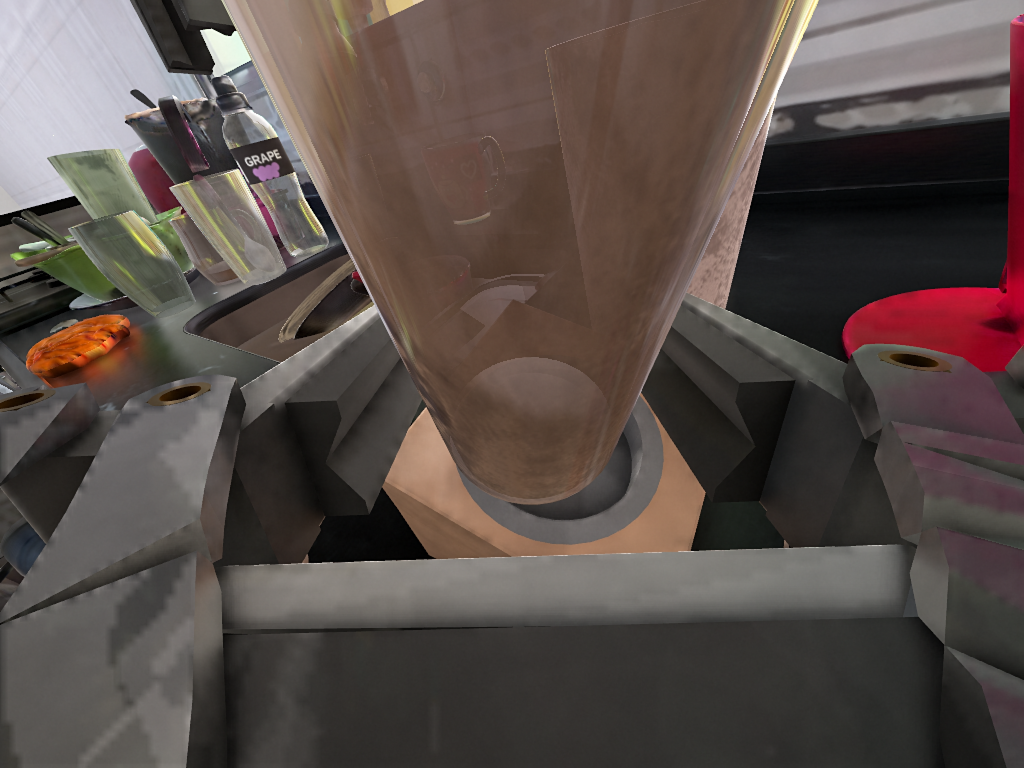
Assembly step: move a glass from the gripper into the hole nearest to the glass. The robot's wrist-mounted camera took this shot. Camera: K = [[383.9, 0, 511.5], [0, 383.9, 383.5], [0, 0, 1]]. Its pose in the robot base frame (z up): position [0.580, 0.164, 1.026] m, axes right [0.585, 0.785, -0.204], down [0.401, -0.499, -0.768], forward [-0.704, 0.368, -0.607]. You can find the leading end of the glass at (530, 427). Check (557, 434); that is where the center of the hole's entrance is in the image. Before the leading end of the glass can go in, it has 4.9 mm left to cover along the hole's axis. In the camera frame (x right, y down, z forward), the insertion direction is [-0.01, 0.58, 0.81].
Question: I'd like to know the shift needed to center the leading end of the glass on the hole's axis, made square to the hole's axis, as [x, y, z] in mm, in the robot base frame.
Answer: [5.0, 7.2, -1.9]
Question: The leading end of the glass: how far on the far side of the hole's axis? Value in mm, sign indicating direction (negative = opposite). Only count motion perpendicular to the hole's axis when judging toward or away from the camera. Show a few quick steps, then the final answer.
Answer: Leading end at (530, 427), hole at (557, 434)
Gap along the axis ≈ 4.9 mm
Pushed straight in, it lands at (529, 435)
Its miss has a component of 5.5 px nearer to the camera
Scale that way ≈ 2.72 px/mm
Offset = 5.5 / 2.72 = 2.0 mm
=> -2.0
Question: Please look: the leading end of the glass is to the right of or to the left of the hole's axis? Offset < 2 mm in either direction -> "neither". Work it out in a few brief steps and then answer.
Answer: Leading end at (530, 427), hole at (557, 434)
Gap along the axis ≈ 4.9 mm
Pushed straight in, it lands at (529, 435)
Its miss has a component of 27.2 px to the left
Scale that way ≈ 3.09 px/mm
Offset = 27.2 / 3.09 = 8.8 mm
=> Left
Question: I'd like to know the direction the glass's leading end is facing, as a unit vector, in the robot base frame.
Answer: [-0.26, 0.01, -0.97]
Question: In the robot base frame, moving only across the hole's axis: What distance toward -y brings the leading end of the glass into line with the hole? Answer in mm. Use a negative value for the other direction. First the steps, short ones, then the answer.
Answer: Move to the right ≈ 8.8 mm, along [0.71, 0.65, -0.26]
Move further from the camera ≈ 2.0 mm, along [-0.61, 0.76, 0.23]
y: 8.8 × 0.65 + 2.0 × 0.76 = 7.2 mm
=> -7.2
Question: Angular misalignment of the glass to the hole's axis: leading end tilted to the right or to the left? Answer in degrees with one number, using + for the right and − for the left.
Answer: +4
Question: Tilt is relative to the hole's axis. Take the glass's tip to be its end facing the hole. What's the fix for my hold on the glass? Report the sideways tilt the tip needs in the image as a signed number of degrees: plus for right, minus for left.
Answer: -4°
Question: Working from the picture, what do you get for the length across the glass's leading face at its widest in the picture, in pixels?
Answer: 162 px
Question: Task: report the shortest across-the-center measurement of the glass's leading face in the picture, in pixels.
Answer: 138 px
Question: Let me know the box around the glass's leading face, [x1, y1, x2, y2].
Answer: [450, 367, 612, 506]
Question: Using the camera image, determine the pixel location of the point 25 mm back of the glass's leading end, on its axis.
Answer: (529, 376)
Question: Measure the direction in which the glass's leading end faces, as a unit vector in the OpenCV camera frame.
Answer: [0.05, 0.63, 0.77]
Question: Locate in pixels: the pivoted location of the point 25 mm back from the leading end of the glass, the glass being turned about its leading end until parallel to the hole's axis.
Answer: (535, 381)
